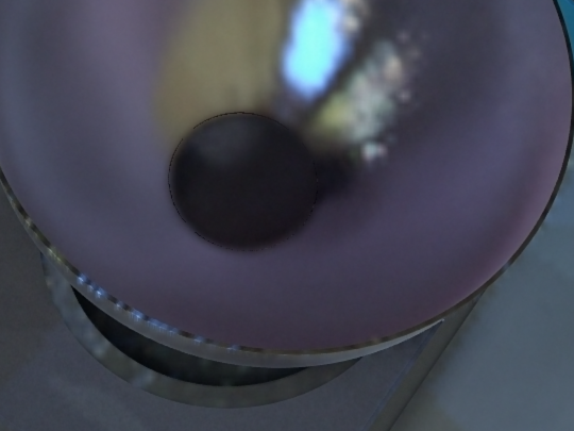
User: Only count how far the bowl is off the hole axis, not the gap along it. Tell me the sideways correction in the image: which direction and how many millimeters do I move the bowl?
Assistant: Left, 3.8 mm

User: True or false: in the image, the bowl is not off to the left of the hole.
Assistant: True

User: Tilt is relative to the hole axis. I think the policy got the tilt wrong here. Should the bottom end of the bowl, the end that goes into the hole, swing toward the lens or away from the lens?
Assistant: toward

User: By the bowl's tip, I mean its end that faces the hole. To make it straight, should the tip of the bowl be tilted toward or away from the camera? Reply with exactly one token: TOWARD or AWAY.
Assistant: TOWARD

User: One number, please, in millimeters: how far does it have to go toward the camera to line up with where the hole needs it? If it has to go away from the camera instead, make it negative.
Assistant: +5.9 mm

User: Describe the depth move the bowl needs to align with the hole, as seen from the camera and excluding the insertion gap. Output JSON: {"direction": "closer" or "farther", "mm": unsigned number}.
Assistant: {"direction": "closer", "mm": 5.9}

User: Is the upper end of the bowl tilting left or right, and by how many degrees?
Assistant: Right, 6 degrees

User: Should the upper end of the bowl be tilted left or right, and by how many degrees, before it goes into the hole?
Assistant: Left, 6 degrees

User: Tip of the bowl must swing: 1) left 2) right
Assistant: 2
